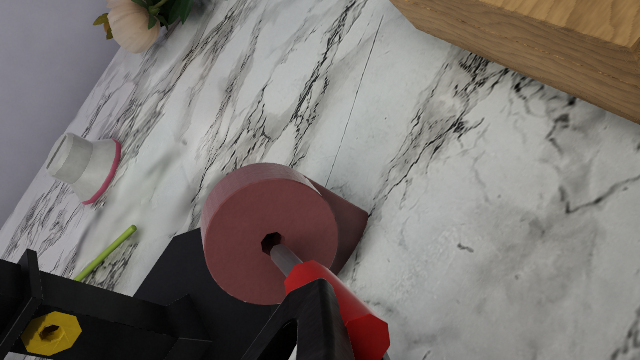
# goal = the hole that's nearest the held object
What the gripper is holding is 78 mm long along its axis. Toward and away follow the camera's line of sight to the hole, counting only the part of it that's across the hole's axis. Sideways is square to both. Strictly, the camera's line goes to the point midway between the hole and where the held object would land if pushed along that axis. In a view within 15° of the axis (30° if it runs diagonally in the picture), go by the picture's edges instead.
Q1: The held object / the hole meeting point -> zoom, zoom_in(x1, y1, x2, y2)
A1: zoom_in(210, 210, 310, 310)
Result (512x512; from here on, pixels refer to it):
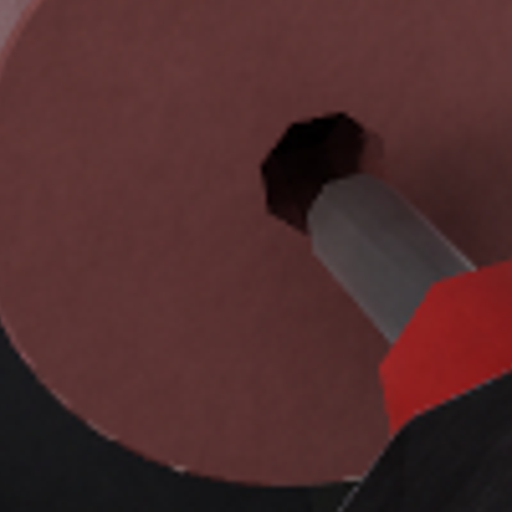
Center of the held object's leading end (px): [337, 200]
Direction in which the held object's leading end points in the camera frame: [-0.36, -0.19, 0.92]
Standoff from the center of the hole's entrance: 6.0 mm
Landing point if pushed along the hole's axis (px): [322, 169]
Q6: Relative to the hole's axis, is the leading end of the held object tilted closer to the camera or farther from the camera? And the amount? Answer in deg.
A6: Farther, 2°
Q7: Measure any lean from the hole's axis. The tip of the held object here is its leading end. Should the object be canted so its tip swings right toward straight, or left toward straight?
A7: Right
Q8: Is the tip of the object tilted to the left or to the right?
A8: The tip is tilted to the left.
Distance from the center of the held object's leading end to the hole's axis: 0.5 mm
